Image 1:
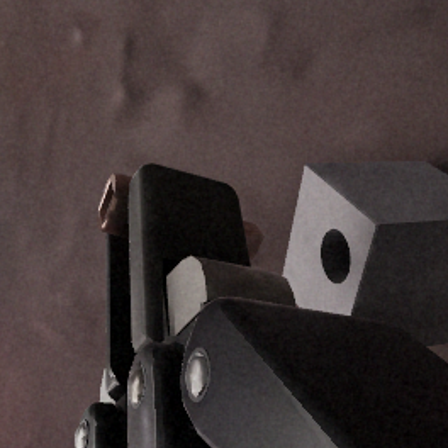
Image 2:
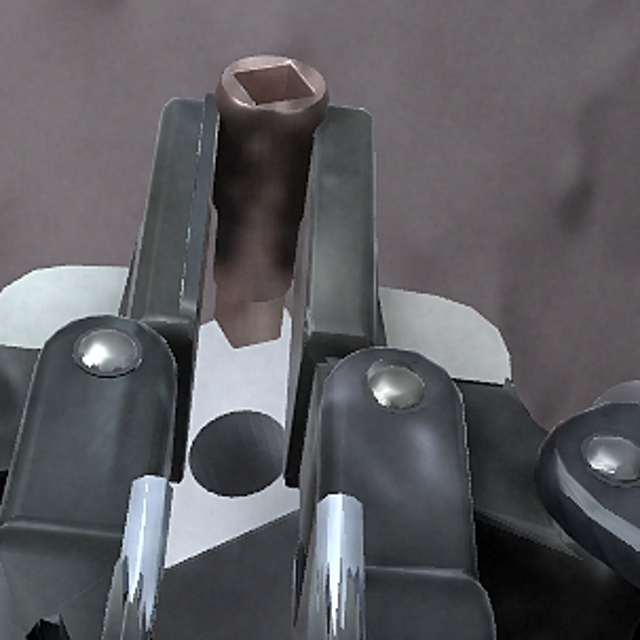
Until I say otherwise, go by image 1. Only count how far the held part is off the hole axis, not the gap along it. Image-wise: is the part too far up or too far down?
Too far up
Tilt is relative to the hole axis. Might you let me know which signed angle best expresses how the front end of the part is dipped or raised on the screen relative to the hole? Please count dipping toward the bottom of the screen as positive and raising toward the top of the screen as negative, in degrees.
+17°
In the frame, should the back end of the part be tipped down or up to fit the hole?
down
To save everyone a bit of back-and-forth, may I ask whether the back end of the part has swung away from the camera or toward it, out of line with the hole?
Toward
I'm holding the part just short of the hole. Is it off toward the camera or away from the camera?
It's off toward the camera.
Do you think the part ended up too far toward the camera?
Yes
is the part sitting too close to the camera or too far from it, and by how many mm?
too close to the camera, 2.6 mm
